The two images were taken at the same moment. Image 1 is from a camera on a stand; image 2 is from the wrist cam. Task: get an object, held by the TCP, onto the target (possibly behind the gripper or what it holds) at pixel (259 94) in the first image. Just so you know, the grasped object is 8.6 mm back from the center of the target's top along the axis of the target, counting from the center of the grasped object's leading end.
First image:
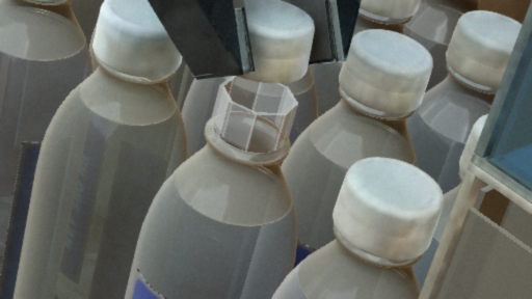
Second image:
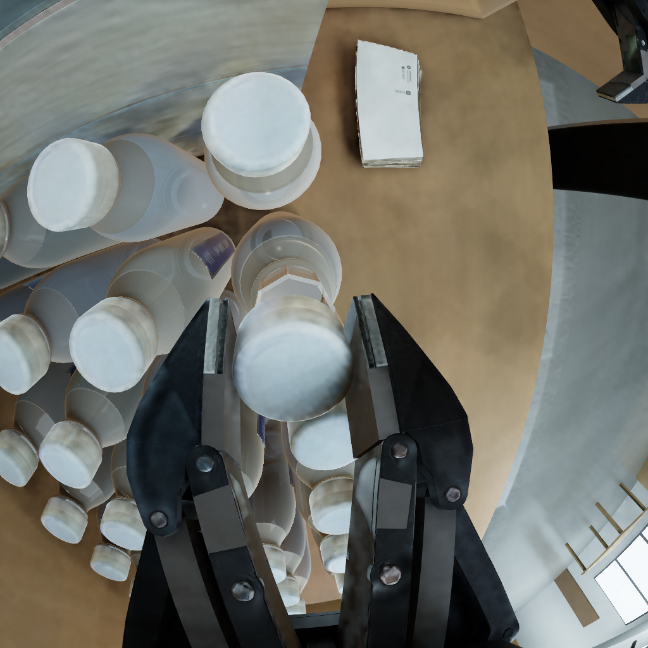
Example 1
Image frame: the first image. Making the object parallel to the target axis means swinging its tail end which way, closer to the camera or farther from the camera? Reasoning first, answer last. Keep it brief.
Leading end at (259, 62)
10 mm back along its center line: (264, 35)
If it were straight, that would be at (266, 37)
The difference has a component of 1.2 px farther from the camera
At about 1.37 px/mm, that's 1.2 / 1.37 = 0.9 mm
Its tail end leans asin(0.9 / 10) = 5° that way, so its leading end points closer to the camera
So: Closer
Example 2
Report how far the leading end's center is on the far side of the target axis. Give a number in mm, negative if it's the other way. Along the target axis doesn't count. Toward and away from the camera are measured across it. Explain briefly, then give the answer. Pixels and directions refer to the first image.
The first image: leading end at (259, 62), target at (259, 94)
The second image: leading end at (290, 343), target at (293, 315)
Let g be the gap along the axis, d the offset away from the first image's camera, and s the offset to the right in the first image
s ≈ -2.8 mm
In the first image it looks 10.1 mm out along the axis: 0.87 g + 0.49 d = 10.1
In the second image it looks -2.4 mm across the axis (right is positive): -0.78 d - 0.63 s = -2.4
Solving: g = 8.6 mm, d = 5.3 mm
So: 5.3
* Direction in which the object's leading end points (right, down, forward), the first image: [-0.18, 0.88, 0.44]
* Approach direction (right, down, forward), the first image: [-0.23, 0.82, 0.52]
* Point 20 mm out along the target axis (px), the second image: (298, 341)
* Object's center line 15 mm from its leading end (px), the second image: (293, 373)
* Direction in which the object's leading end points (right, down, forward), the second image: [-0.14, -0.47, 0.87]
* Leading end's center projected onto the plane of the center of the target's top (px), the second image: (289, 332)
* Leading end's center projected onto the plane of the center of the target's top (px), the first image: (253, 84)
